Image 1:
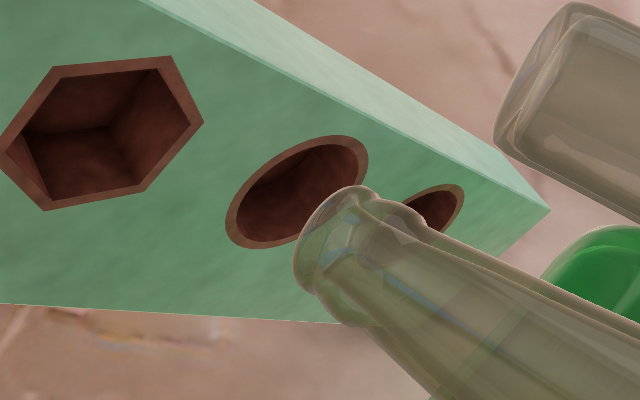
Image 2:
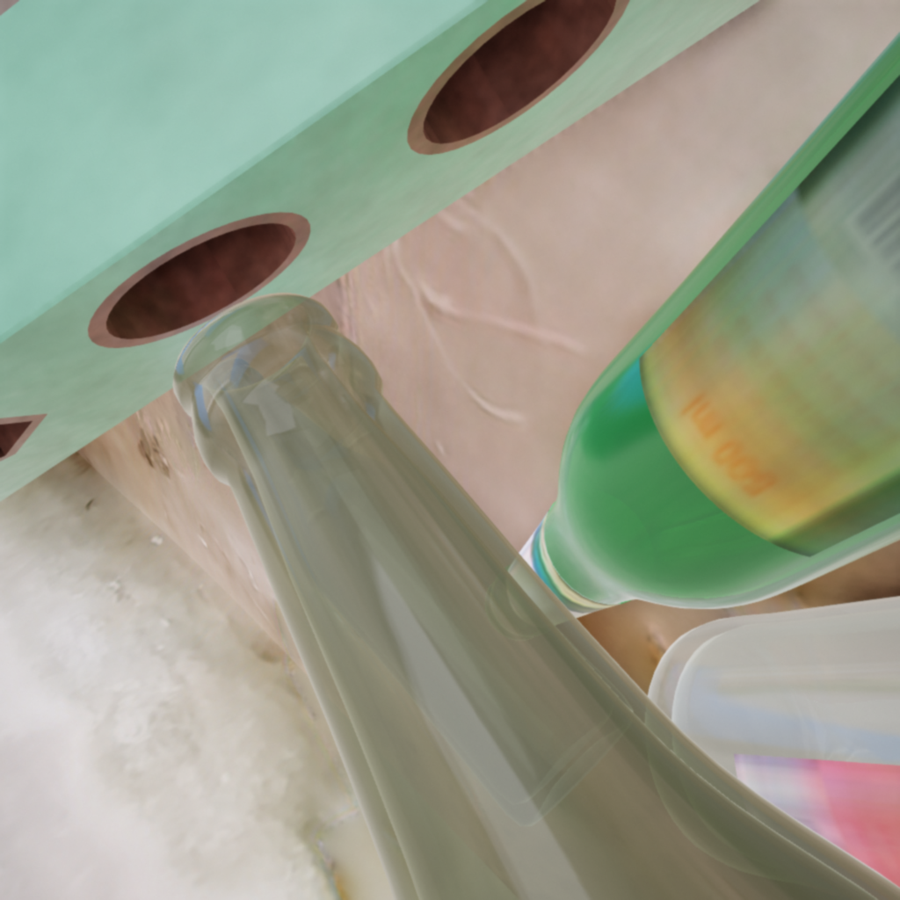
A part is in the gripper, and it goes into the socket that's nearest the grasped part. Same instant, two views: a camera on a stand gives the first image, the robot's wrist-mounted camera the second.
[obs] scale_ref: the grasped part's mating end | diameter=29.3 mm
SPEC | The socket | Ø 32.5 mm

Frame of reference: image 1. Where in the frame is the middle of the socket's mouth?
[299, 195]
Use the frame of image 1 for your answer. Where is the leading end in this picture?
[328, 233]
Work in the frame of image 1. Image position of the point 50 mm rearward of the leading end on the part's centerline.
[519, 362]
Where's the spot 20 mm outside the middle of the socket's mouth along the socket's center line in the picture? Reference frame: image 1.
[342, 260]
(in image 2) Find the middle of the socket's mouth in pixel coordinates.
[205, 284]
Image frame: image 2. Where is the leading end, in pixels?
[250, 348]
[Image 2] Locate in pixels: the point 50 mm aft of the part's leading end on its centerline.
[419, 617]
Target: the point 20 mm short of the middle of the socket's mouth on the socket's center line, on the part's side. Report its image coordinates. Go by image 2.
[272, 392]
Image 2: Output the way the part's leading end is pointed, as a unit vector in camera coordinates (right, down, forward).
[-0.55, -0.79, 0.29]
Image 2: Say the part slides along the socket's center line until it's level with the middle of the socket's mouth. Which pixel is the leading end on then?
[208, 280]
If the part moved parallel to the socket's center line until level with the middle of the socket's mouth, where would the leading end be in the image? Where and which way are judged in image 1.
[302, 194]
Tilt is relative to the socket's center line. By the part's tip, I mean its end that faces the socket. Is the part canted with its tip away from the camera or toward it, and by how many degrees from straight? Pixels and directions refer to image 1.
Tip away from the camera, 2°
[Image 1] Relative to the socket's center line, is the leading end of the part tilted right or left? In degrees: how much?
Left, 20°
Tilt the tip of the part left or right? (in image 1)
Right
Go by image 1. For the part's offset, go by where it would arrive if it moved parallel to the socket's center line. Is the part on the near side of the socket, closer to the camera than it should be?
No
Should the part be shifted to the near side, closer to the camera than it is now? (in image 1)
Yes
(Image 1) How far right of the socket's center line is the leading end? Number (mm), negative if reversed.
+0.8
